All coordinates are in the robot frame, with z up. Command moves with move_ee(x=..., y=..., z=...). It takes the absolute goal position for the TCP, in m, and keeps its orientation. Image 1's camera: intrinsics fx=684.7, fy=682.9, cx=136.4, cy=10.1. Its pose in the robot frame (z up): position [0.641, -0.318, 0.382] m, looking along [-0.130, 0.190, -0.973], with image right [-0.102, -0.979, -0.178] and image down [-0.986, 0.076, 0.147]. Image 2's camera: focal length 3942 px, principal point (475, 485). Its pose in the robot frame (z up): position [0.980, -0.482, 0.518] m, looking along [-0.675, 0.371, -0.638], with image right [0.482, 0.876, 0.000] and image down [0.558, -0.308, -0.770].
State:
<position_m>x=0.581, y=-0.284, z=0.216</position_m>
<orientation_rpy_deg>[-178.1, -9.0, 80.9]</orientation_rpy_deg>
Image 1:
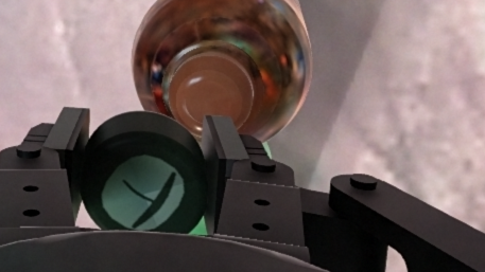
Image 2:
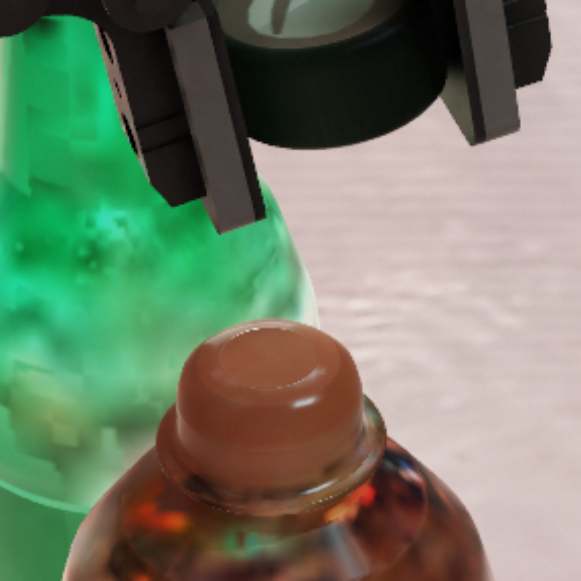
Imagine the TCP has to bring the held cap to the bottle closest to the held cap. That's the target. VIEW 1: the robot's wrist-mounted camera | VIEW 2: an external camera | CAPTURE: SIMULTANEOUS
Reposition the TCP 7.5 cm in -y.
move_ee(x=0.581, y=-0.359, z=0.216)
